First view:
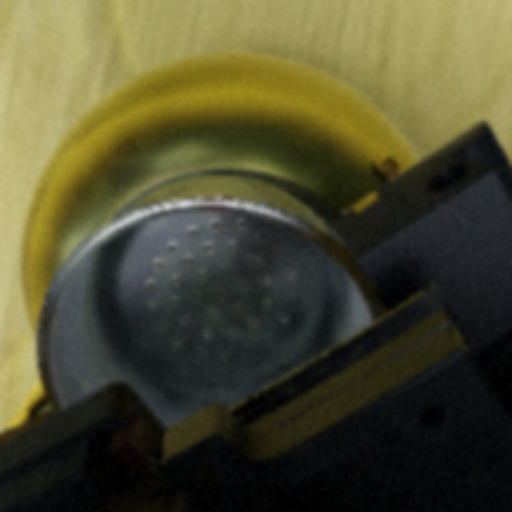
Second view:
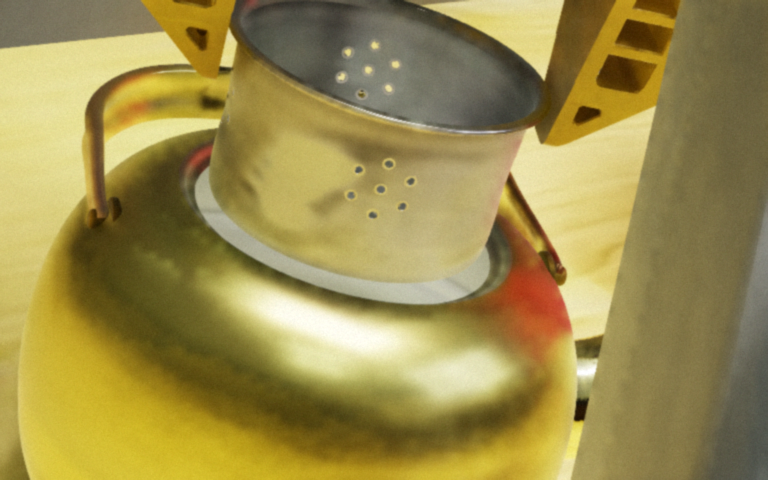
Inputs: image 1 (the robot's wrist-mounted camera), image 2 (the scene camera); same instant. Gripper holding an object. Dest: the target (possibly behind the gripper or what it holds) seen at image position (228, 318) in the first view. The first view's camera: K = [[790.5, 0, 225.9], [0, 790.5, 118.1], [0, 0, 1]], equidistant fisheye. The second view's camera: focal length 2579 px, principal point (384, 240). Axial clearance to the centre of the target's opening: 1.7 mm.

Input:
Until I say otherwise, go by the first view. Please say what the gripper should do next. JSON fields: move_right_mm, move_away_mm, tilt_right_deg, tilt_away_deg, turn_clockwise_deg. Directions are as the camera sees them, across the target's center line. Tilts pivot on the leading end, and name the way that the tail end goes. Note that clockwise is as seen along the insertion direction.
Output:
{"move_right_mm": 3.0, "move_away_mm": 7.1, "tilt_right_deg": 0, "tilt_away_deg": 0, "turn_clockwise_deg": 0}
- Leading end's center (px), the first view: (219, 294)
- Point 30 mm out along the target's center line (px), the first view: (224, 368)
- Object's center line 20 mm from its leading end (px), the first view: (216, 324)
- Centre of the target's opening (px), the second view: (348, 214)
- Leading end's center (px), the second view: (342, 220)
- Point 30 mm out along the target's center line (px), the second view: (382, 99)
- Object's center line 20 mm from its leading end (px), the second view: (365, 143)
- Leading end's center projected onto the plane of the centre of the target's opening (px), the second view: (340, 227)
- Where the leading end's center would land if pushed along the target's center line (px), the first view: (220, 291)
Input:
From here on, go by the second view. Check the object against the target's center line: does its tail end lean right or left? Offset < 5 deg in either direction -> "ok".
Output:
ok
